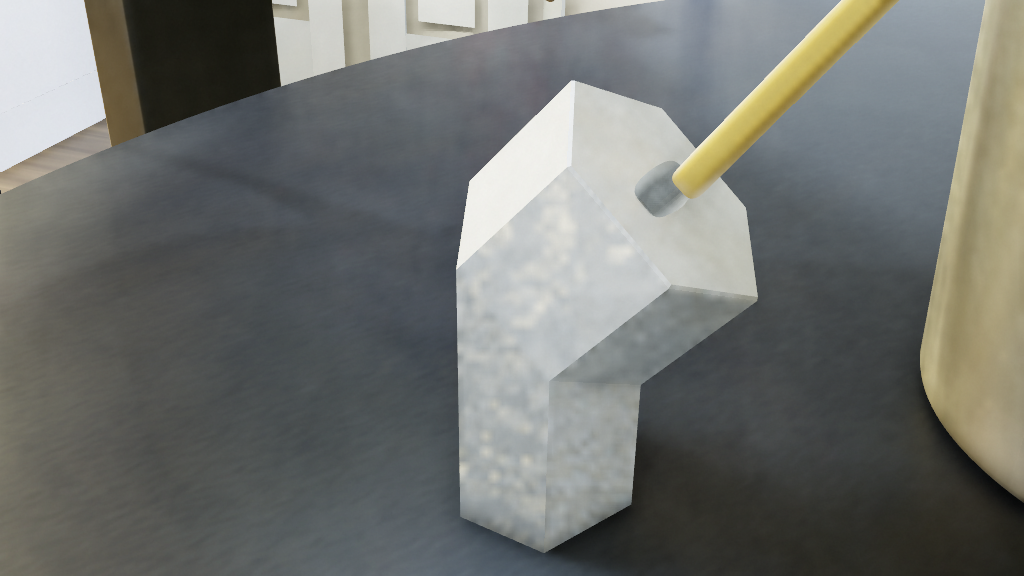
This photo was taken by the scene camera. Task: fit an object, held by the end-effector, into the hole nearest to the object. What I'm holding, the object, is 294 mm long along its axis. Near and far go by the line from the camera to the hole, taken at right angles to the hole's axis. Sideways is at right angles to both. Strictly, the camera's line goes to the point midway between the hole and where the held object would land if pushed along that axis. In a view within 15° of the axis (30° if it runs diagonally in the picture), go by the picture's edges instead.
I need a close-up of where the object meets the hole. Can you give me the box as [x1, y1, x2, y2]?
[530, 0, 900, 370]
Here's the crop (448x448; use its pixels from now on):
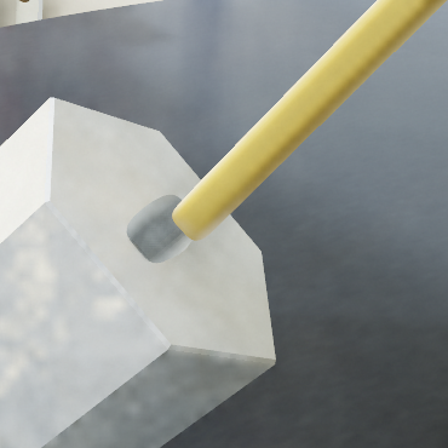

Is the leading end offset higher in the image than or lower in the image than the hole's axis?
Lower

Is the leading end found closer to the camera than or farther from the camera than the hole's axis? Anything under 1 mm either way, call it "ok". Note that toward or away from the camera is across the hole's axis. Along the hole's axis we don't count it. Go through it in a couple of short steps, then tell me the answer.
Leading end at [194, 218], hole at [164, 228]
Gap along the axis ≈ 4.2 mm
Pushed straight in, it lands at [173, 236]
Its miss has a component of 1.7 px farther from the camera
Scale that way ≈ 3.01 px/mm
Offset = 1.7 / 3.01 = 0.6 mm
Answer: ok

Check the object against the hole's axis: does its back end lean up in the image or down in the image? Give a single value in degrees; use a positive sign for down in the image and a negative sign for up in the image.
-3

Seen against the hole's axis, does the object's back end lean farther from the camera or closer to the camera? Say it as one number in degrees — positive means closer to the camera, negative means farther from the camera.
+1
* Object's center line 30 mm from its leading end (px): [350, 72]
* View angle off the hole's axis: 65 deg
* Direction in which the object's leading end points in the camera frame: [-0.58, 0.57, 0.58]
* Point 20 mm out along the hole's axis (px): [268, 140]
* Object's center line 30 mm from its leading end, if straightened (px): [360, 80]
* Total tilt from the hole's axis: 3 deg
